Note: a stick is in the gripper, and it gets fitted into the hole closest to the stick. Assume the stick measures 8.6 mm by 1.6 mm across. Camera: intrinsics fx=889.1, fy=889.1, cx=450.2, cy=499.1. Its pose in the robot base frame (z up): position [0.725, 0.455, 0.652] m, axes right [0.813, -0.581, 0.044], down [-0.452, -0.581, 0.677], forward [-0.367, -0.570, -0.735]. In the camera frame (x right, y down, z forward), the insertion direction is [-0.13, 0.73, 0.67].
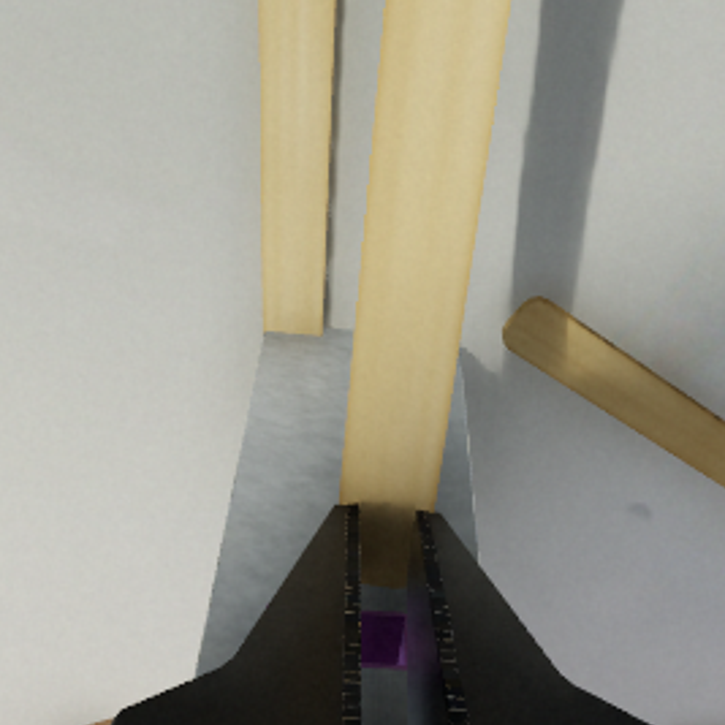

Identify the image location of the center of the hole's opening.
(340, 637)
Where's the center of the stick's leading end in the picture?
(377, 581)
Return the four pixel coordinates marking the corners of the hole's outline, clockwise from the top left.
(277, 609), (405, 616), (405, 665), (271, 658)
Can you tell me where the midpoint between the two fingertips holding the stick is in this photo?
(383, 513)
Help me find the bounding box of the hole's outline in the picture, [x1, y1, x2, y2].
[271, 609, 405, 665]
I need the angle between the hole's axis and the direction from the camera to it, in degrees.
39
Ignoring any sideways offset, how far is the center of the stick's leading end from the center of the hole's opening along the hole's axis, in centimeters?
0.92 cm
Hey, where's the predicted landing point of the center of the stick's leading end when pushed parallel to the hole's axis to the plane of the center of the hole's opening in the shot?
(370, 641)
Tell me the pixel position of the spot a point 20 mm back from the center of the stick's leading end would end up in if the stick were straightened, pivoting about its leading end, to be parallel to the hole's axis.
(397, 413)
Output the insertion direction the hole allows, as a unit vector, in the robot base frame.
[-0.69, -0.73, 0.00]
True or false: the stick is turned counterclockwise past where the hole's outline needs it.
False
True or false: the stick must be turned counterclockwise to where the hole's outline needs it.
True
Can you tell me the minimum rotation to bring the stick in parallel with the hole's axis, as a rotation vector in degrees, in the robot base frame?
[10, -9, 1]
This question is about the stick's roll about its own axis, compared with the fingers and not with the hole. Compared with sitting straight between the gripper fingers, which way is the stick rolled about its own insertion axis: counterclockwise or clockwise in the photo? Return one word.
clockwise
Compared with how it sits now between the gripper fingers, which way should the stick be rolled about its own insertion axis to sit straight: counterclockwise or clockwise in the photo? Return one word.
counterclockwise
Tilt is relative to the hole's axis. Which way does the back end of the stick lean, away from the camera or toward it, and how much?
Away from the camera, 14 degrees.
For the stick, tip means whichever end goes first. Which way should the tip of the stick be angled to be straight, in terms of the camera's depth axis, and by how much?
Away from the camera, 14°
